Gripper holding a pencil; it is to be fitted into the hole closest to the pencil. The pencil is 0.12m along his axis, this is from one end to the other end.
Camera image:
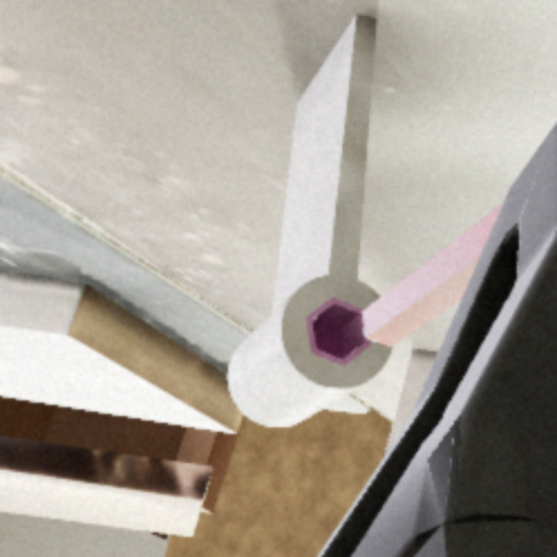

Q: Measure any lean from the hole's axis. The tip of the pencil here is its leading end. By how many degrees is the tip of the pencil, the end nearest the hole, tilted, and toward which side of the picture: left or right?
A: 2° to the left

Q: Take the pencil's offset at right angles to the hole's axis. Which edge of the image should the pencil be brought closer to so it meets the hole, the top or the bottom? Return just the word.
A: top

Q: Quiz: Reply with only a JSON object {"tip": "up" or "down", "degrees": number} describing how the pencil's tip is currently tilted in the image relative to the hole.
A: {"tip": "down", "degrees": 2}

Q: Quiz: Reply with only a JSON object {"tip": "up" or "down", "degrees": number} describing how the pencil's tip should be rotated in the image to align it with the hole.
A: {"tip": "up", "degrees": 2}

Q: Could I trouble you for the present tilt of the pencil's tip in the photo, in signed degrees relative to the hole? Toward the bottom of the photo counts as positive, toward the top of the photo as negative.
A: +2°
